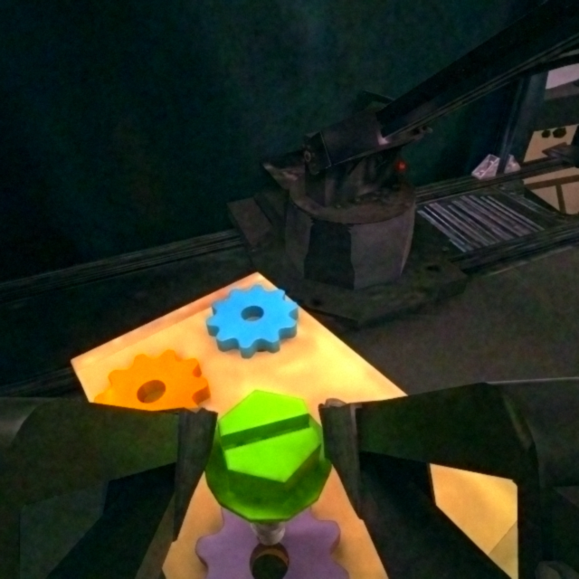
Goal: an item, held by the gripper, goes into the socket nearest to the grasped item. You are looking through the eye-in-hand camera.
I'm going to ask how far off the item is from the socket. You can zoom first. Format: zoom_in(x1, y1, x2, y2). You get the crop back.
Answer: zoom_in(160, 409, 330, 579)
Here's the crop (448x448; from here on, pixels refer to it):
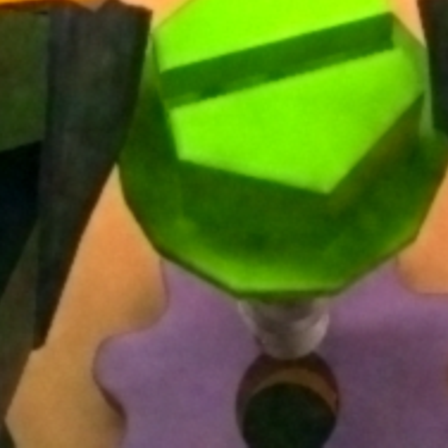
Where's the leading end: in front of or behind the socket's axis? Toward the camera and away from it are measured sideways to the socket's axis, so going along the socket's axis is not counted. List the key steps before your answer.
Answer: Leading end at (287, 314), socket at (286, 402)
Gap along the axis ≈ 5.7 mm
Pushed straight in, it lands at (290, 331)
Its miss has a component of 66.5 px away from the viewer
Scale that way ≈ 8.34 px/mm
Offset = 66.5 / 8.34 = 8.0 mm
Answer: Behind
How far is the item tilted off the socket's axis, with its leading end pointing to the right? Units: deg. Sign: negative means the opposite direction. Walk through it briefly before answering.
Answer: Leading end at (287, 314)
50 mm back along its center line: (291, 112)
If it were straight, that would be at (247, 116)
The difference has a component of 43.4 px to the right
At about 9.89 px/mm, that's 43.4 / 9.89 = 4.4 mm
Its top leans asin(4.4 / 50) = 5° that way, so its leading end points to the left
Answer: -5
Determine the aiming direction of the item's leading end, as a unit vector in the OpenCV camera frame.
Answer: [-0.04, 0.78, 0.63]
